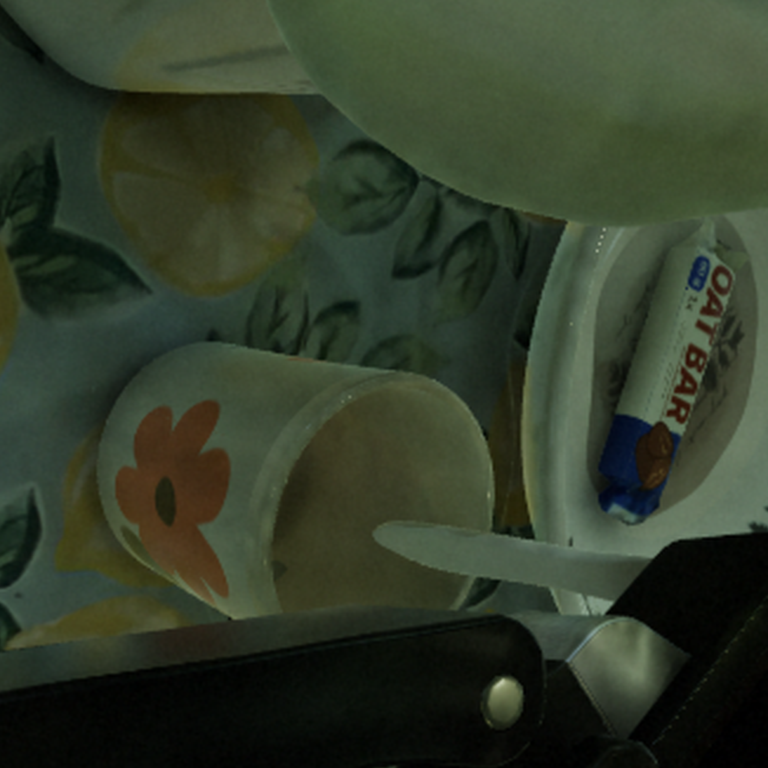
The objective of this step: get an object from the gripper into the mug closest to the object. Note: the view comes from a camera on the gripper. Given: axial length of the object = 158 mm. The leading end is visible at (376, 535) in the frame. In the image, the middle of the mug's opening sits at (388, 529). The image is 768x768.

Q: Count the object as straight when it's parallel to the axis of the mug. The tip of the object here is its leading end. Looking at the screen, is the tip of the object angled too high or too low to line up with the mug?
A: Too low
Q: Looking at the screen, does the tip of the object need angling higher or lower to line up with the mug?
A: Higher
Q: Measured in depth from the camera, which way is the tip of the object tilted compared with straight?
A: Away from the camera
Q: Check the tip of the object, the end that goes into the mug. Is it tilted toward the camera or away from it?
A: Away from it
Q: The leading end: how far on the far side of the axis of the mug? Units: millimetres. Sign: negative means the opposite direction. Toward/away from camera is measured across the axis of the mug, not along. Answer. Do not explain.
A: -12.6
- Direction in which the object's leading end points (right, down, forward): [-0.37, -0.07, 0.93]
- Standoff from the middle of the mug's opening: 9.7 mm
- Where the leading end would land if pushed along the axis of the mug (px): (352, 526)
